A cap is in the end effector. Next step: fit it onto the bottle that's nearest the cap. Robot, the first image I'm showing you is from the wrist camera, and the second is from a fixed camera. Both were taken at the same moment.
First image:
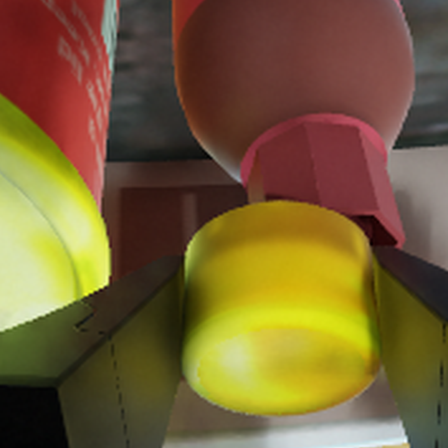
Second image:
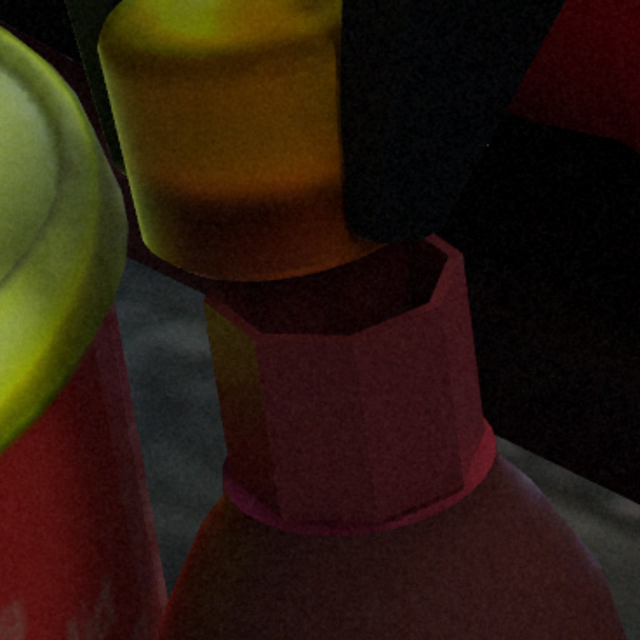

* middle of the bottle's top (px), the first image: [331, 255]
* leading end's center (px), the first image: [278, 254]
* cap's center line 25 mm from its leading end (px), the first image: [281, 367]
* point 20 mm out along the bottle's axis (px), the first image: [347, 340]
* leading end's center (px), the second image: [294, 216]
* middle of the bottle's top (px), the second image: [332, 277]
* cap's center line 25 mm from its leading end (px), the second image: [250, 12]
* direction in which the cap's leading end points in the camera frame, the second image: [0.19, 0.86, 0.48]
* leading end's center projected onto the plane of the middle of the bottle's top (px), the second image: [297, 233]
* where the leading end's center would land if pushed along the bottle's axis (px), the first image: [277, 245]
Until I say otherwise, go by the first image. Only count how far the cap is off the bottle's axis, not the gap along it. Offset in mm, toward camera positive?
5.7 mm
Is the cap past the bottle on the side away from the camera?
No
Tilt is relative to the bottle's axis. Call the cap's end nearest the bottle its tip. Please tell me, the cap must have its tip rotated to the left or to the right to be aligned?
To the left.
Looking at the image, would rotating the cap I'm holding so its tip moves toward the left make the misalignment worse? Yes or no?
No
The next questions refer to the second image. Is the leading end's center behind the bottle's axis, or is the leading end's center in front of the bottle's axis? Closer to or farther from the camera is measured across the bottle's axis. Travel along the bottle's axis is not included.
behind
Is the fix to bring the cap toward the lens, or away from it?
Toward the lens, 10.8 mm.
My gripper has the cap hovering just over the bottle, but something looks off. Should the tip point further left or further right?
Further left.
